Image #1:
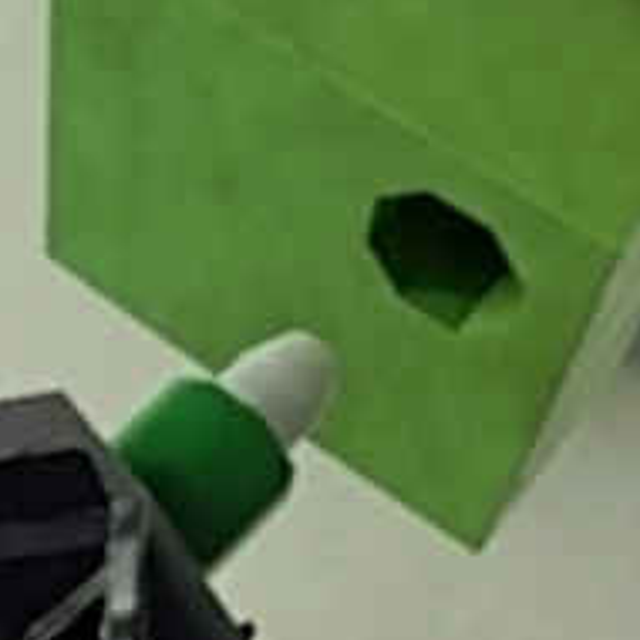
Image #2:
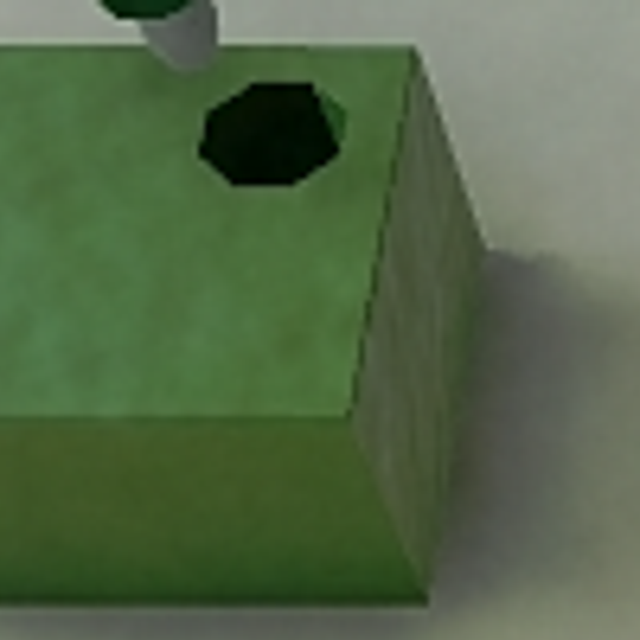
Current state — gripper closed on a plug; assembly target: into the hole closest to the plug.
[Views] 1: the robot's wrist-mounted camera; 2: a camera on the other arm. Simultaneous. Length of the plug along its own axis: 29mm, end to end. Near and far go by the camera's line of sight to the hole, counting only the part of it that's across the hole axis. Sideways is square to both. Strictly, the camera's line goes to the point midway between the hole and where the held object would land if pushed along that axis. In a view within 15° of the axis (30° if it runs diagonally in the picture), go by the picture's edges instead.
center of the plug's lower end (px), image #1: [315, 355]
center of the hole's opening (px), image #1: [442, 264]
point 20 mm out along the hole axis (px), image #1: [281, 444]
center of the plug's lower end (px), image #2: [194, 54]
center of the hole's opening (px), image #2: [273, 133]
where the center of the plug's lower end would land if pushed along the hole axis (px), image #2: [235, 150]
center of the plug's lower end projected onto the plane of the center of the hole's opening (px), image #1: [402, 259]
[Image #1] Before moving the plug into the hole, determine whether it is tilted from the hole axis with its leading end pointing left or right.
right
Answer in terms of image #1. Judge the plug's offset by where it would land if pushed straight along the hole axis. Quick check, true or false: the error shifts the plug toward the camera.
False
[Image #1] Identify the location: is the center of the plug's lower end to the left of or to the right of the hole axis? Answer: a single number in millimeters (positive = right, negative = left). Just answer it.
-3
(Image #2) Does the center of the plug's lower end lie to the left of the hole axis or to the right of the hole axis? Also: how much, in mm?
left, 4 mm
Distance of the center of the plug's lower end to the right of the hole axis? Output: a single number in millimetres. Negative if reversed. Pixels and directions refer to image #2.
-4
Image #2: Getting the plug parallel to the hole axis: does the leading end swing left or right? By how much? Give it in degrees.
left, 3°
